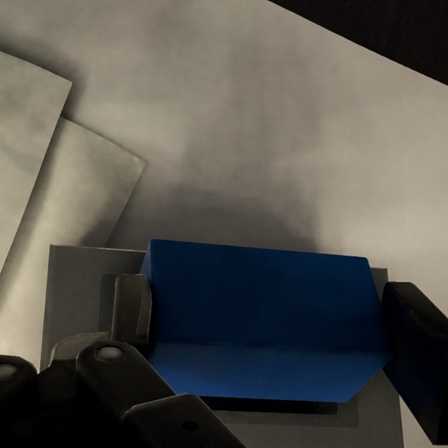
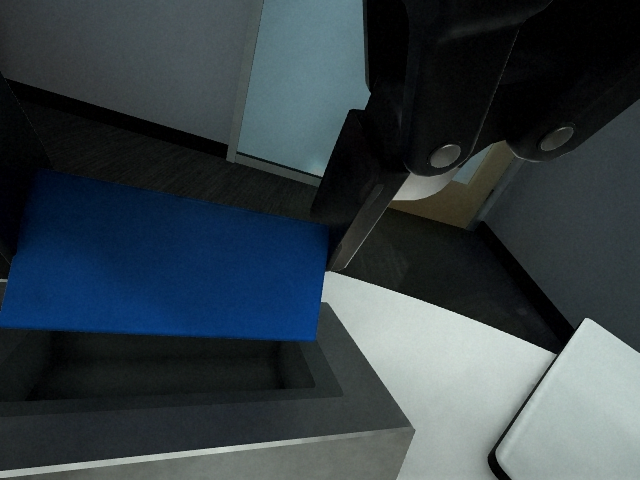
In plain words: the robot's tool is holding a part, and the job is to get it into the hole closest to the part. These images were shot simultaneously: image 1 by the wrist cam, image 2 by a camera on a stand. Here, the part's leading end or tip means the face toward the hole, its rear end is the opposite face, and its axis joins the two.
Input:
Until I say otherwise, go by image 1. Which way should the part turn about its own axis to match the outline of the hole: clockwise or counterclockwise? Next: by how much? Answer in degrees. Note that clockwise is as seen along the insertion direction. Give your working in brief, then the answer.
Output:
Across its leading end, its midline runs from (131, 343) to (335, 355)
Matched to the hole, that would run from (131, 342) to (336, 355)
So it's rolled about 0°
Answer: 0°
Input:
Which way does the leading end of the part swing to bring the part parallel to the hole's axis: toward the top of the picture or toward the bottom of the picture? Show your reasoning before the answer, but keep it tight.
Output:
Leading end at (236, 349)
20 mm back along its center line: (259, 312)
If it were straight, that would be at (259, 339)
The difference has a component of 24.9 px toward the top of the picture
At about 4.09 px/mm, that's 24.9 / 4.09 = 6.1 mm
Its rear end leans asin(6.1 / 20) = 18° that way, so its leading end points toward the bottom of the picture
Answer: Up
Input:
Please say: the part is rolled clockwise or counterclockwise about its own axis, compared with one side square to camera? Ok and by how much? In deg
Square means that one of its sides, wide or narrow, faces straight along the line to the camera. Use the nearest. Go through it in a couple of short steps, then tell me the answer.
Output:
Across its leading end, its midline runs from (131, 343) to (335, 355)
Square to the camera, that would run from (148, 290) to (330, 412)
So it's rolled about 35° counterclockwise
Answer: 35° counterclockwise
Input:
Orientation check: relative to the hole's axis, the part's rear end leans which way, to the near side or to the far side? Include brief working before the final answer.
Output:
Leading end at (236, 349)
20 mm back along its center line: (259, 312)
If it were straight, that would be at (259, 339)
The difference has a component of 12.7 px to the far side
At about 3.74 px/mm, that's 12.7 / 3.74 = 3.4 mm
Its rear end leans asin(3.4 / 20) = 10° that way, so its leading end points to the near side
Answer: Far side
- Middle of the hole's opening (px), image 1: (229, 350)
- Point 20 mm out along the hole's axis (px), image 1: (250, 341)
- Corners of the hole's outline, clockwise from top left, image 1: (122, 286), (330, 299), (337, 415), (116, 406)
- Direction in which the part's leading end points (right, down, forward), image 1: [-0.19, 0.62, 0.76]
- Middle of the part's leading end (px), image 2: (183, 322)
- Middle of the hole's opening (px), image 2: (180, 344)
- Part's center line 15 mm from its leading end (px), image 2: (194, 261)
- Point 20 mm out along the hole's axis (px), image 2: (190, 271)
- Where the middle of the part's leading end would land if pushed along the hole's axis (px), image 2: (180, 345)
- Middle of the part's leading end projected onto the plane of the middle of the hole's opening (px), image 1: (229, 352)
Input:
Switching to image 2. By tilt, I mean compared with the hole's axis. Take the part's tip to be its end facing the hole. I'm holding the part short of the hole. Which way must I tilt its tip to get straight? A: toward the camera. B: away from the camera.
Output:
B
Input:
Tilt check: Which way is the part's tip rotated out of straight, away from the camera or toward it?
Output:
The tip is rotated 20° toward the camera.
